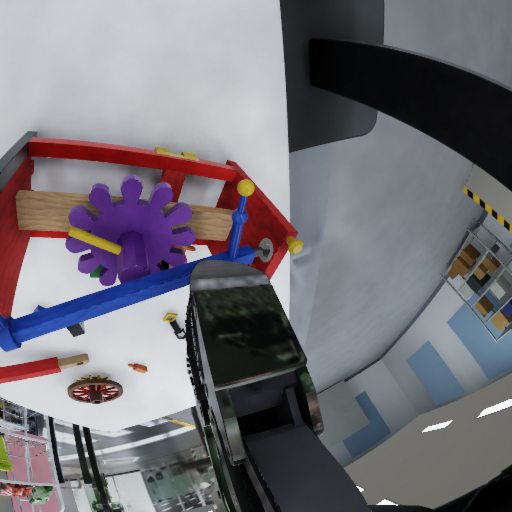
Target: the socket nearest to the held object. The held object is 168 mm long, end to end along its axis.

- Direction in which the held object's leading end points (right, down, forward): [0.78, -0.26, 0.57]

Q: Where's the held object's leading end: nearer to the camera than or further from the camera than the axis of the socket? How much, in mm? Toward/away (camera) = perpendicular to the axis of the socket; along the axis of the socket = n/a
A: 0.3 mm nearer
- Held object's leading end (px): (261, 250)

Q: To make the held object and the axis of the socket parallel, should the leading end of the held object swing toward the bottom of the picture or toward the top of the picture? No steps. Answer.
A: Down
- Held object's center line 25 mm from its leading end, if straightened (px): (224, 248)

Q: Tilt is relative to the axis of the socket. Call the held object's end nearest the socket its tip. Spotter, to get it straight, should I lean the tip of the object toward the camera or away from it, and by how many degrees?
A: Toward the camera, 2°

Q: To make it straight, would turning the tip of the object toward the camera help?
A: Yes

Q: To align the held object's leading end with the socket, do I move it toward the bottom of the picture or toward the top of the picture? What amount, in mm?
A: 0.1 mm up
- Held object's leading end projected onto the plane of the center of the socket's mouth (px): (266, 250)
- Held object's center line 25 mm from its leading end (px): (226, 261)
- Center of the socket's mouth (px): (265, 250)
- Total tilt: 17 degrees
